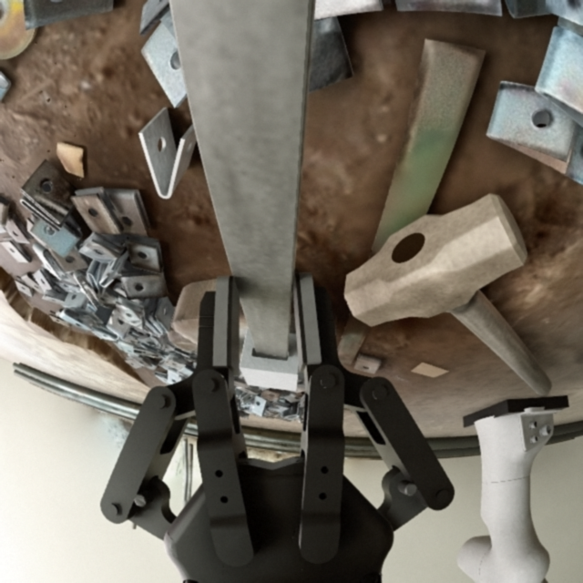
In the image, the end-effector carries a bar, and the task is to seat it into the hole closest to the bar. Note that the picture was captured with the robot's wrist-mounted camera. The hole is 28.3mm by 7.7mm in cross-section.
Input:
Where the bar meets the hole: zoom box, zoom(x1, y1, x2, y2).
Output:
zoom(220, 270, 320, 370)
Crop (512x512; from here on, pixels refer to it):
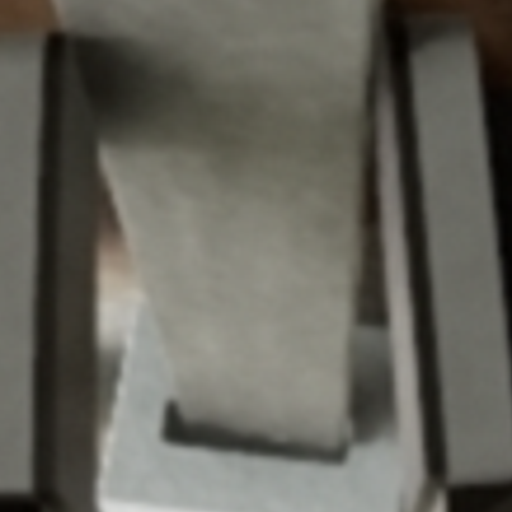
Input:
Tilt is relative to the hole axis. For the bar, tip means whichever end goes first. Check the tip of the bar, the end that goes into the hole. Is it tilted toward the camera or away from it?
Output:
Away from it
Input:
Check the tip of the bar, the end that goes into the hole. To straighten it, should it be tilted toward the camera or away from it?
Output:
Toward the camera
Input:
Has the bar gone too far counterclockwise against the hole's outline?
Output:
No
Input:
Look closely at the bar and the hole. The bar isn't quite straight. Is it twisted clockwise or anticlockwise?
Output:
clockwise
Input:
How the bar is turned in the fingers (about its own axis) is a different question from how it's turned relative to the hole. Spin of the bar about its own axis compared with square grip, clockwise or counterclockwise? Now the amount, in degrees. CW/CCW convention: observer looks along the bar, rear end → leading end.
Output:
14.4° clockwise
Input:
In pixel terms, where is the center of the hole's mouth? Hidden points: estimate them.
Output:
(255,431)
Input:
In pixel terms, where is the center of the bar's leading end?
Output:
(264,423)
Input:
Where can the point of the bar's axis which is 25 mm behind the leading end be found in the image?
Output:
(259,379)
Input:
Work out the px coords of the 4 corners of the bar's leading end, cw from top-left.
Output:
(188,394), (348,427), (342,452), (182,419)
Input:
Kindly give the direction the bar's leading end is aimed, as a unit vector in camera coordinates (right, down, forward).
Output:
[-0.03, 0.43, 0.90]
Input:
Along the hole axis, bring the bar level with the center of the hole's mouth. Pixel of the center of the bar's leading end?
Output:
(265,425)
